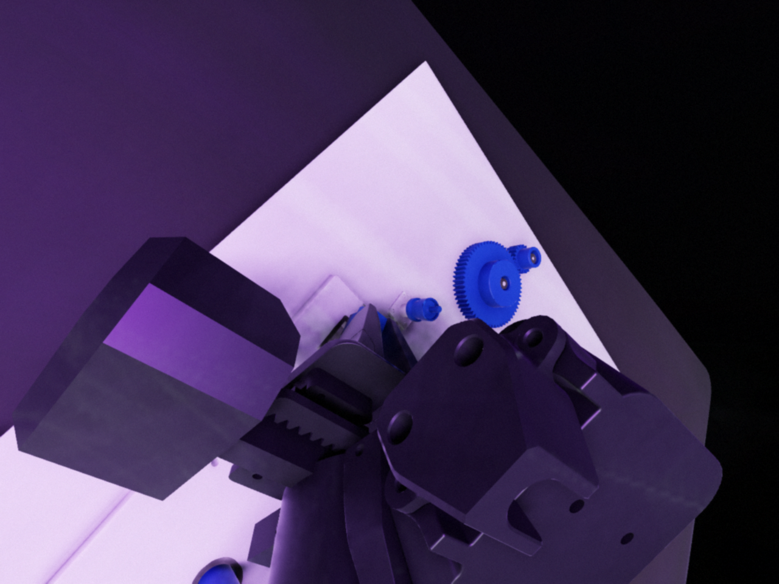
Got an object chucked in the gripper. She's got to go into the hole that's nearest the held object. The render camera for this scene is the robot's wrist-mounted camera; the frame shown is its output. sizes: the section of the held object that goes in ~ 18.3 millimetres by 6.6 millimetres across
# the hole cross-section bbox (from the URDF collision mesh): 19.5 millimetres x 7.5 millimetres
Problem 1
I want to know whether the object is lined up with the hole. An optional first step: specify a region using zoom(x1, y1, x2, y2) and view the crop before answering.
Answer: zoom(280, 290, 380, 390)
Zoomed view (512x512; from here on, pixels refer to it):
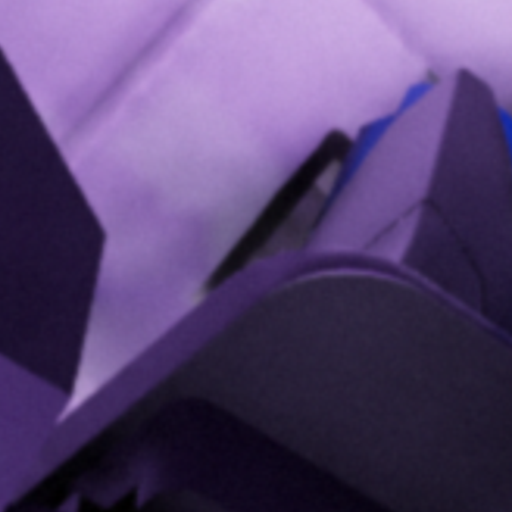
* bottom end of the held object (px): (350, 213)
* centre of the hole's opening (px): (303, 248)
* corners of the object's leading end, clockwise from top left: (361, 124), (407, 159), (340, 306), (291, 271)
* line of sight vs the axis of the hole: 28°
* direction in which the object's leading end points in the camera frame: [-0.63, 0.24, 0.74]
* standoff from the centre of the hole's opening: 5.7 mm
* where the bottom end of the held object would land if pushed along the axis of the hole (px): (324, 212)
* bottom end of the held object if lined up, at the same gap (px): (329, 249)
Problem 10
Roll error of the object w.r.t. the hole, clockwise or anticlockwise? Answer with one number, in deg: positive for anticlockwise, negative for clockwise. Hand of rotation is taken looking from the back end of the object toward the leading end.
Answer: 9
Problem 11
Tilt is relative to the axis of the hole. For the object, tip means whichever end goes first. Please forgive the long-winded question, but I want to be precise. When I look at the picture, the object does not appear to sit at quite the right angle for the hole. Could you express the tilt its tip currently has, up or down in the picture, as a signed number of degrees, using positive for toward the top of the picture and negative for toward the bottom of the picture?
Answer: -11°
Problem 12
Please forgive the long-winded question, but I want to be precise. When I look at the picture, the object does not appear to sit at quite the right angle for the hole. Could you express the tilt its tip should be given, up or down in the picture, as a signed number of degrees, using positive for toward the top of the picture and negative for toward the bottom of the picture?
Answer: +11°
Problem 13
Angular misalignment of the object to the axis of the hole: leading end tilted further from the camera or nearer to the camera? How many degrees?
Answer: 4° nearer
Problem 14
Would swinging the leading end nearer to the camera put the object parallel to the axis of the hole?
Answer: no
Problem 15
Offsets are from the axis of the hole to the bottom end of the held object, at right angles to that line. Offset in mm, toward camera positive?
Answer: -2.2 mm
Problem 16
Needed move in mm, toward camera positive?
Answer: 2.2 mm
